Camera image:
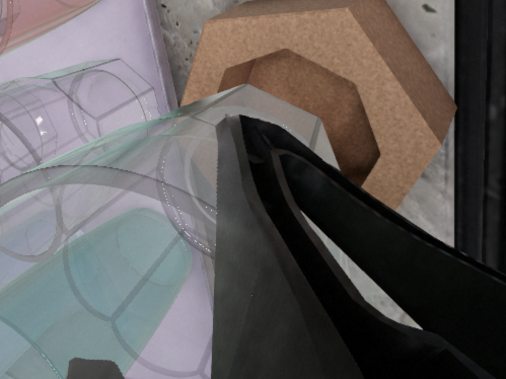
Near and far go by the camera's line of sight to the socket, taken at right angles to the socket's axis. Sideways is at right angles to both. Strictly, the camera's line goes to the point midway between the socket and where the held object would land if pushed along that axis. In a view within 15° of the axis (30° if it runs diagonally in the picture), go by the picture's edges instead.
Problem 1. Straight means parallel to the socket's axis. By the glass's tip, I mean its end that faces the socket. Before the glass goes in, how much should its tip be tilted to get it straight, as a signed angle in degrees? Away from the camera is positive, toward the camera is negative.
-12°
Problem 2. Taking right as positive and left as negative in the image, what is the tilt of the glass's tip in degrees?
-5°
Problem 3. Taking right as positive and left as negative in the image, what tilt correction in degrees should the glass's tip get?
5°
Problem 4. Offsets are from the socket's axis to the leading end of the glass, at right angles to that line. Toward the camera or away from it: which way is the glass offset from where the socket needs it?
Toward
